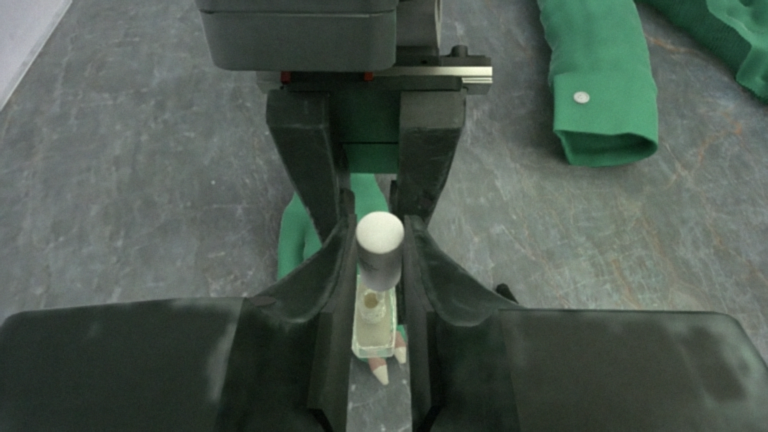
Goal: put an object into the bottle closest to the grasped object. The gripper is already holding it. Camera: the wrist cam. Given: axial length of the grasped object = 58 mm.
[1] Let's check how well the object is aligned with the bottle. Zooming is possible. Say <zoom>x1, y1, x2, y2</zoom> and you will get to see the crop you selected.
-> <zoom>340, 240, 440, 340</zoom>
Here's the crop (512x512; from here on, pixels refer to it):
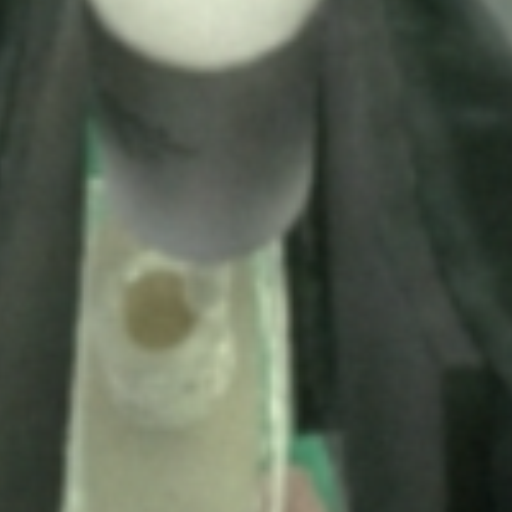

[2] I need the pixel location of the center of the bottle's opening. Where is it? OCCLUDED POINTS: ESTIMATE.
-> [159, 309]

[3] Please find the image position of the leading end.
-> [207, 301]

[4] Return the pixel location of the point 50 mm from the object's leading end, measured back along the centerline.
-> [204, 16]

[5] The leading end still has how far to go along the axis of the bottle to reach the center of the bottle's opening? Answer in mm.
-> 2.1 mm

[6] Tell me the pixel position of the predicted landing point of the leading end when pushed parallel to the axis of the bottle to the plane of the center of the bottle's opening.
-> [208, 309]

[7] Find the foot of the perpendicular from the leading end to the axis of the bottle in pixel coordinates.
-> [158, 301]

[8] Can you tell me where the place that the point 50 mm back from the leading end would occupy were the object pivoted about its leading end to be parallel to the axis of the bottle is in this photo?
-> [191, 51]

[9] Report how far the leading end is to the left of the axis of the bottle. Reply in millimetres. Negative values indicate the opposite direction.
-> -4.1

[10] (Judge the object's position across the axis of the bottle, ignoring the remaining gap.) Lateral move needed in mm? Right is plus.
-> -4.1 mm

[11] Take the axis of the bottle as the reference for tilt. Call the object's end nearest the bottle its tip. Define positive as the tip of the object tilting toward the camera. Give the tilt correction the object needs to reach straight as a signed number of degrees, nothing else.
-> -3

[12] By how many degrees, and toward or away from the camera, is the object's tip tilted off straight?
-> 3 degrees, toward the camera.

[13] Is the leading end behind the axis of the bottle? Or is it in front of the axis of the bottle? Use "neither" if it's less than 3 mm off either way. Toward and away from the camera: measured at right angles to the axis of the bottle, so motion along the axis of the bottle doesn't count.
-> neither
